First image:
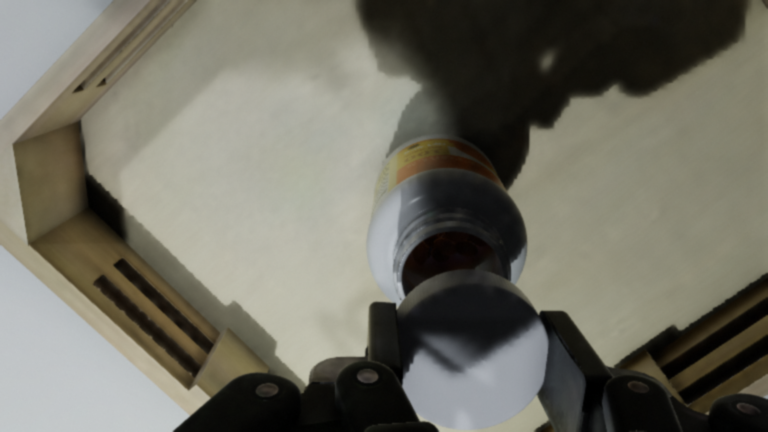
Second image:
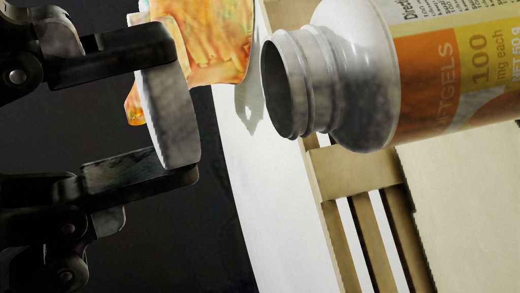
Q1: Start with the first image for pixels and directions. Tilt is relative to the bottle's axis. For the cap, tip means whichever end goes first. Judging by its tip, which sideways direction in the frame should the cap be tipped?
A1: Right

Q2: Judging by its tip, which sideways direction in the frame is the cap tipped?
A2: Left

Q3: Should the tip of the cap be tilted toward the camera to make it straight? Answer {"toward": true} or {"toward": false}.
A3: {"toward": true}

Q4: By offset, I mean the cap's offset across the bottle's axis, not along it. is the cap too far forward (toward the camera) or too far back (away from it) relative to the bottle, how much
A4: too far back, 4.2 mm

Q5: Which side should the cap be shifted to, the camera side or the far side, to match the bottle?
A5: The camera side, 4.2 mm.

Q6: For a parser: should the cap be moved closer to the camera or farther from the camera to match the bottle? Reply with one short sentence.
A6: It should be moved closer to the camera.
